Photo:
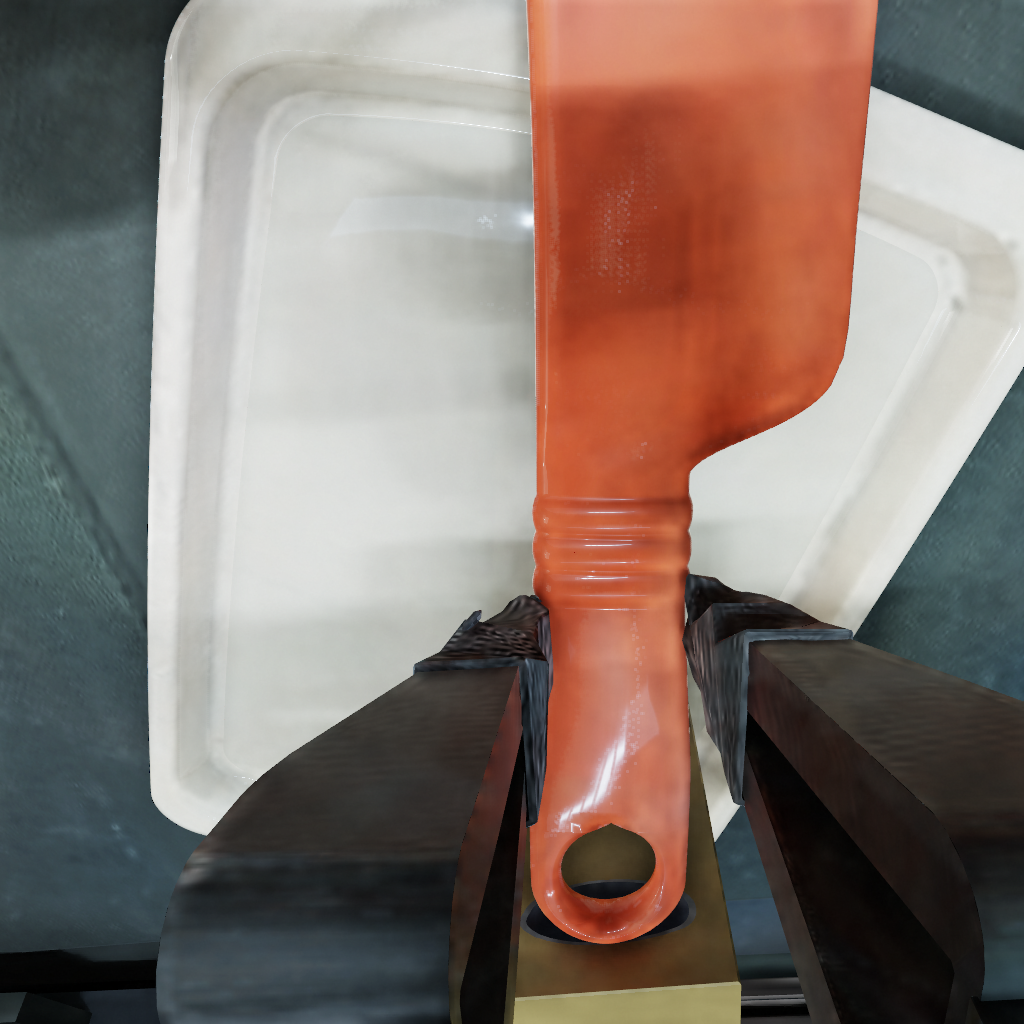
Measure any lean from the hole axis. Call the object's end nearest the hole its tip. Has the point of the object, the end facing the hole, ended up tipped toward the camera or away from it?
Toward the camera
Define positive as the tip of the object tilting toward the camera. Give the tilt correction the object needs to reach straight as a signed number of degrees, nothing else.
-16
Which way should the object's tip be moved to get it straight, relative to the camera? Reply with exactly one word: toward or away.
away
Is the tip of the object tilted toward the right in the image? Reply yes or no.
no
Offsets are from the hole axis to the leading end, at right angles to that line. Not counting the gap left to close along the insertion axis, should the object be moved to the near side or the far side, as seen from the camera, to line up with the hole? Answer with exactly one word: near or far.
far
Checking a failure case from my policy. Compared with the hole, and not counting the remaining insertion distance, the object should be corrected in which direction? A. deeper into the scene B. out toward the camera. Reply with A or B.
A
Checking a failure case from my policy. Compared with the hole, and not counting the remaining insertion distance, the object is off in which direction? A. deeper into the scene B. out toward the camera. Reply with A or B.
B
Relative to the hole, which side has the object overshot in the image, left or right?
Left
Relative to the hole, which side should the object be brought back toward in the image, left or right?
Right
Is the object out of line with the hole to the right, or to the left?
left
